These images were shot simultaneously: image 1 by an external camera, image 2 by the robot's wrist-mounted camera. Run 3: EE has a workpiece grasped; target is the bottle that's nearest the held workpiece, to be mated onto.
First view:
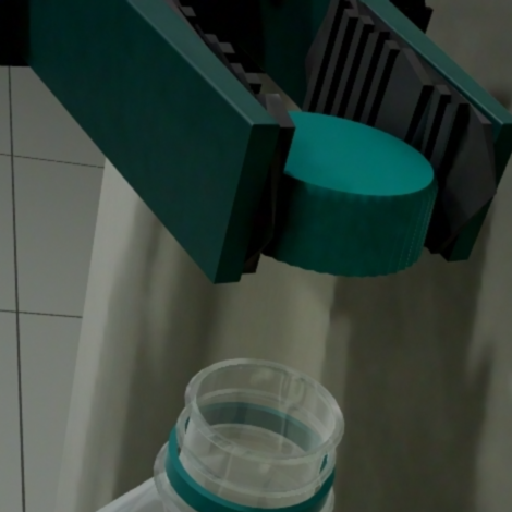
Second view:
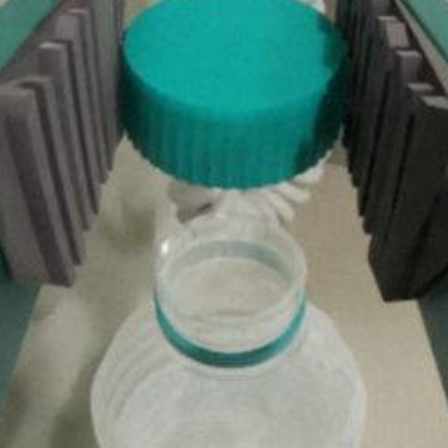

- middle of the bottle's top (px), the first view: (267, 405)
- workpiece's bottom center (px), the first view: (320, 225)
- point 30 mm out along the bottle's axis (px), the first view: (308, 256)
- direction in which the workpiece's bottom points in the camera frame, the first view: [-0.23, 0.81, 0.54]
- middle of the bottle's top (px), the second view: (230, 262)
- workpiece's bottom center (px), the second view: (232, 107)
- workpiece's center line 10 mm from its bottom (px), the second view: (233, 50)
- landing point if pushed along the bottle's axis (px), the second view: (230, 259)
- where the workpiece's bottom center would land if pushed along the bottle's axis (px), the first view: (269, 407)
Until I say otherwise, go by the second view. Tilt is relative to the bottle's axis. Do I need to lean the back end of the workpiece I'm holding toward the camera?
No.
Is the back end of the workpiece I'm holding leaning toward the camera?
Yes.
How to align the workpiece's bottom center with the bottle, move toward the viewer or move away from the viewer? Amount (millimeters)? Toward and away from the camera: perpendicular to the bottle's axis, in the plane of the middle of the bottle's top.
0.6 mm toward
